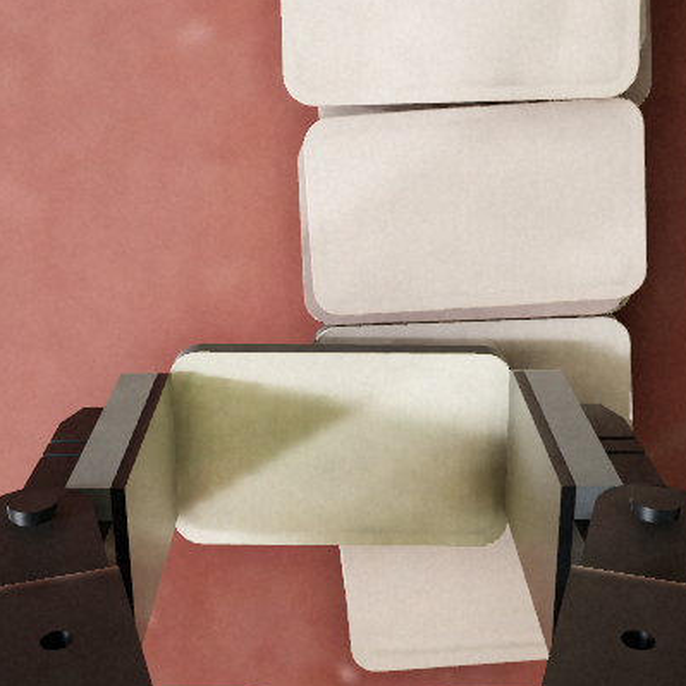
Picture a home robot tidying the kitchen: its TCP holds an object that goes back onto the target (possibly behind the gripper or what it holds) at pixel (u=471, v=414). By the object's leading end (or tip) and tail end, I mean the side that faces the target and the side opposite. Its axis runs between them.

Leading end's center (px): x=340, y=439
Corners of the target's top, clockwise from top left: x=308, y=326, x=632, y=314, x=631, y=501, x=316, y=511
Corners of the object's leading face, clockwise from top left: x=172, y=343, x=510, y=345, x=502, y=533, x=178, y=529
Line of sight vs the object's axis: 20 degrees
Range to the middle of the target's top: 17.1 cm
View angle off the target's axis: 17 degrees
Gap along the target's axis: 8.6 mm
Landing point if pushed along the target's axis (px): x=339, y=423
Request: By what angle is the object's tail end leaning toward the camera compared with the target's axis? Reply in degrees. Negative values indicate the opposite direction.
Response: -4
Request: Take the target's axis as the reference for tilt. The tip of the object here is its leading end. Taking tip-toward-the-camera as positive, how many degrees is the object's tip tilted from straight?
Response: 4 degrees
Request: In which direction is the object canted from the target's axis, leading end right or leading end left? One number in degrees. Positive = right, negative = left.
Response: 1
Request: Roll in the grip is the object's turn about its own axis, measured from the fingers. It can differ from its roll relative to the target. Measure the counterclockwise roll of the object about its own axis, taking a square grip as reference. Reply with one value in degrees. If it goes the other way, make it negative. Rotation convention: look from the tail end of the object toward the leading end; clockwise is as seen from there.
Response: -1
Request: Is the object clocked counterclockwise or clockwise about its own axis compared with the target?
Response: Clockwise
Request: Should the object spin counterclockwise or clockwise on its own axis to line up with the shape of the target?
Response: Counterclockwise
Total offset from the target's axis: 19.9 mm
